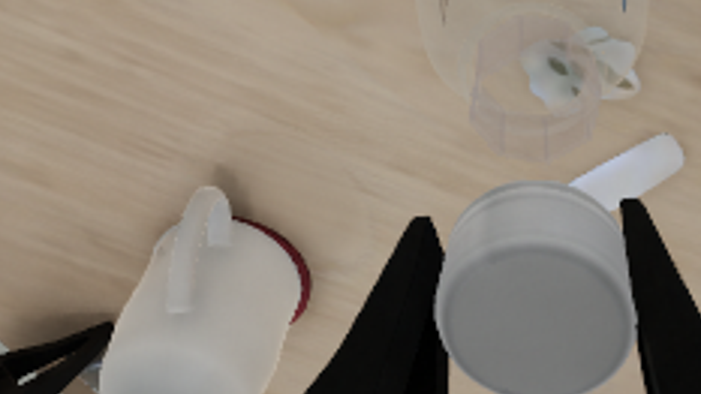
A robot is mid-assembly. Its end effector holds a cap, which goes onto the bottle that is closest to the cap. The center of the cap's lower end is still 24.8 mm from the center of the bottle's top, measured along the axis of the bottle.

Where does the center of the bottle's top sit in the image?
(534, 109)

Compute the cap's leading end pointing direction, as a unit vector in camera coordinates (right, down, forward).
[0.13, -0.35, 0.93]

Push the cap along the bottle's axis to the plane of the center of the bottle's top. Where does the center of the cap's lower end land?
(534, 172)

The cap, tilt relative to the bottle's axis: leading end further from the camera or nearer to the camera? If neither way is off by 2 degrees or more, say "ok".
Further

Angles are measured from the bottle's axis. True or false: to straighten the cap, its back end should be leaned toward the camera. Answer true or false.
false

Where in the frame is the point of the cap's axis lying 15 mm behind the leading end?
(535, 302)

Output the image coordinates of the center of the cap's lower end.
(537, 252)

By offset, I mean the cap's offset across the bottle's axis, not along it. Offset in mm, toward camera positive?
-15.3 mm

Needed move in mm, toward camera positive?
15.3 mm
